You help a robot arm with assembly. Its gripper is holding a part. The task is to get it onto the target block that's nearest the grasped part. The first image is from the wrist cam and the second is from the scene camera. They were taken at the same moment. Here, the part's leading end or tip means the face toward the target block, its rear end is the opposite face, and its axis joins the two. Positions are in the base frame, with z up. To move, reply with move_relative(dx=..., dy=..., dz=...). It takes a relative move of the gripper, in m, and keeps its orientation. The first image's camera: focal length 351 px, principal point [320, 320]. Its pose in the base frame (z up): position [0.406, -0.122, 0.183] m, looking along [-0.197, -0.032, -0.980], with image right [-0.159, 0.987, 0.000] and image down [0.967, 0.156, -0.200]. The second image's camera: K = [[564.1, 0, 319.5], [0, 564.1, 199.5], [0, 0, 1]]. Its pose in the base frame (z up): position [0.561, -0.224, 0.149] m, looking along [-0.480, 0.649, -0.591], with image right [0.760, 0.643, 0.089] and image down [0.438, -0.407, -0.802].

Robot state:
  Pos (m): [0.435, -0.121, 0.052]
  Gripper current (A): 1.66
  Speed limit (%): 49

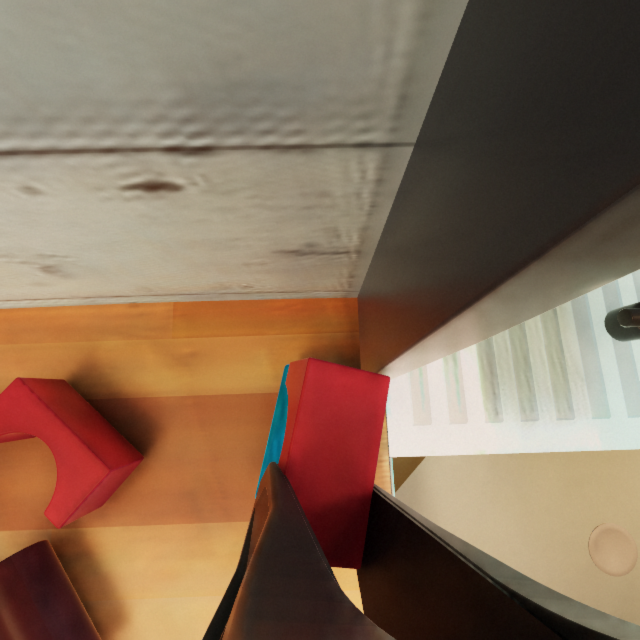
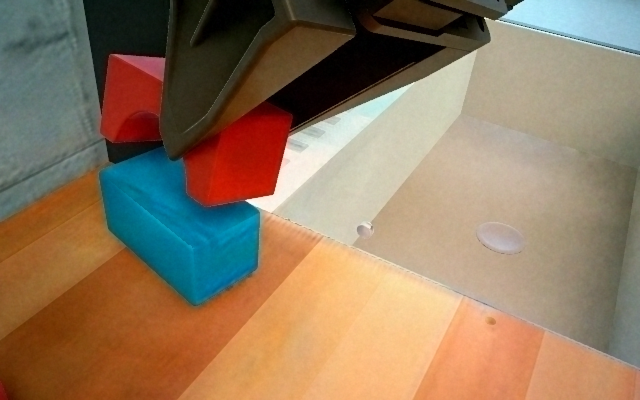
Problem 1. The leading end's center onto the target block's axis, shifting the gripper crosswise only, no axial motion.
move_relative(dx=-0.001, dy=-0.003, dz=0.000)
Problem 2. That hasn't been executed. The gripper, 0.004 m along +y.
move_relative(dx=0.000, dy=0.004, dz=0.000)
